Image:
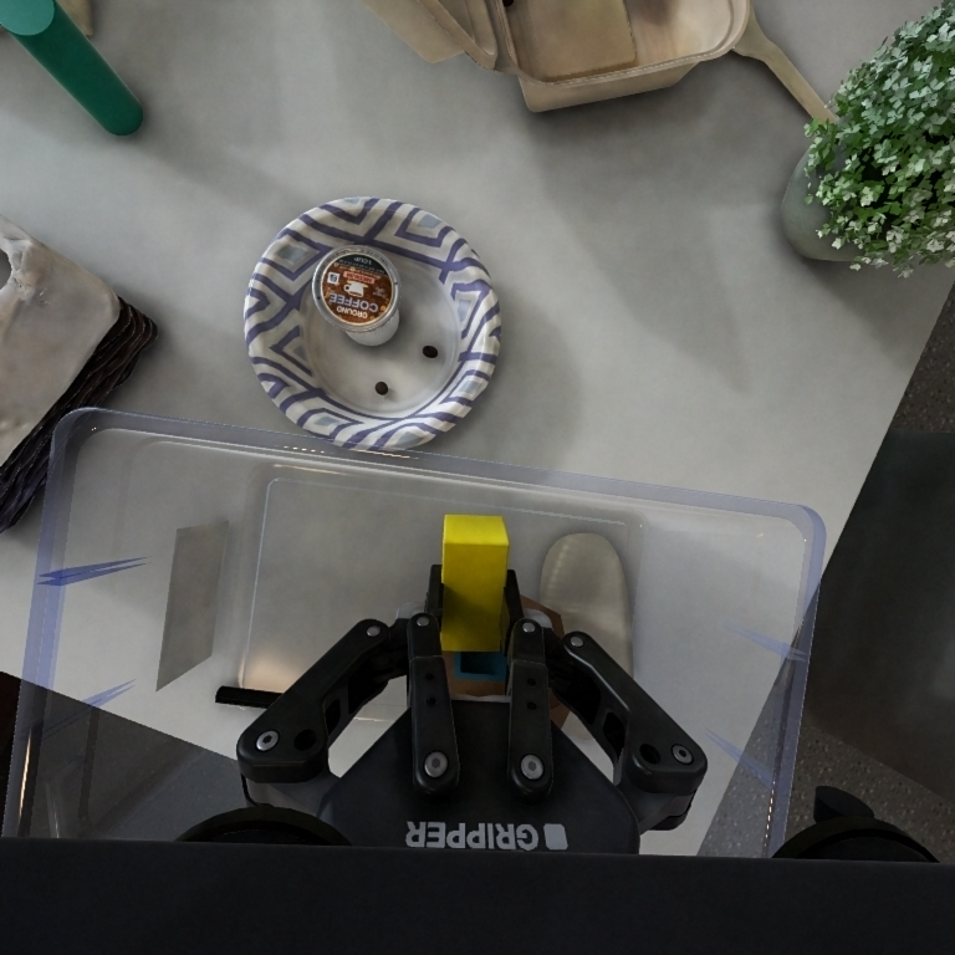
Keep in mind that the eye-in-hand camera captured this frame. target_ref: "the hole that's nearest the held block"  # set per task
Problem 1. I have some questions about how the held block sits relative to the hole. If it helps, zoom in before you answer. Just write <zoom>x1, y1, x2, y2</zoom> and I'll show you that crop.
<zoom>410, 470, 650, 710</zoom>
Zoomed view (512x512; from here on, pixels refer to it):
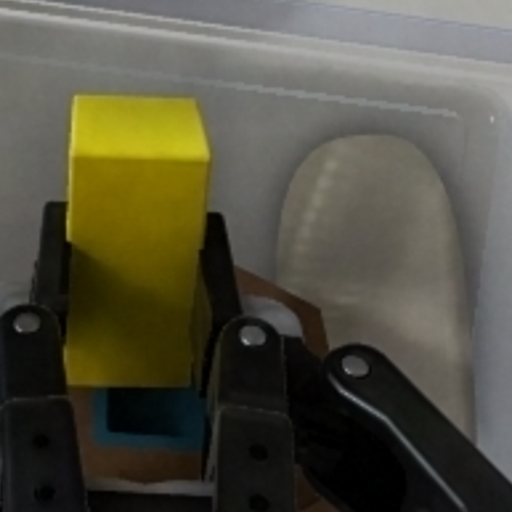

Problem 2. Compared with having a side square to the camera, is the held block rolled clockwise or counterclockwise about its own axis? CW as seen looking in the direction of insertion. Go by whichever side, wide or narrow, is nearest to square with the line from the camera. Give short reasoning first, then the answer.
Across its leading end, its midline runs from x=63, y=343 to x=184, y=346
Square to the camera, that would run from x=63, y=340 to x=184, y=349
So it's rolled about 4° counterclockwise
Final answer: counterclockwise

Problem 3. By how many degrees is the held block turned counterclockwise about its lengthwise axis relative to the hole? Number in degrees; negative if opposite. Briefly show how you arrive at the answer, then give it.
Across its leading end, its midline runs from x=63, y=343 to x=184, y=346
Matched to the hole, that would run from x=63, y=343 to x=184, y=346
So it's rolled about 0°
Final answer: 0

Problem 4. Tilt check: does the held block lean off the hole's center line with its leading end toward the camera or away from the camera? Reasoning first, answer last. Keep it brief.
Leading end at x=124, y=344
50 mm back along its center line: x=136, y=163
If it were straight, that would be at x=155, y=196
The difference has a component of 31.8 px away from the camera
At about 3.12 px/mm, that's 31.8 / 3.12 = 10.2 mm
Its tail end leans asin(10.2 / 50) = 12° that way, so its leading end points toward the camera
Final answer: toward

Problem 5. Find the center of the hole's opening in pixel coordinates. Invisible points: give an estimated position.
x=177, y=371

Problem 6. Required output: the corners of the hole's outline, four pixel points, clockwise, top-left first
x=108, y=308, x=238, y=318, x=254, y=442, x=106, y=432

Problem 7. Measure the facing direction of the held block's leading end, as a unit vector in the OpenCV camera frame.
[-0.06, 0.94, 0.33]

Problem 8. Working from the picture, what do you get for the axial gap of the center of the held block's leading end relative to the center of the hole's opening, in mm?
7.7

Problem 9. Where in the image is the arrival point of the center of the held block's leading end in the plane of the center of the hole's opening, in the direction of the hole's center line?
x=120, y=364

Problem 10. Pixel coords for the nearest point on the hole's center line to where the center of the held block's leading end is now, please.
x=182, y=351
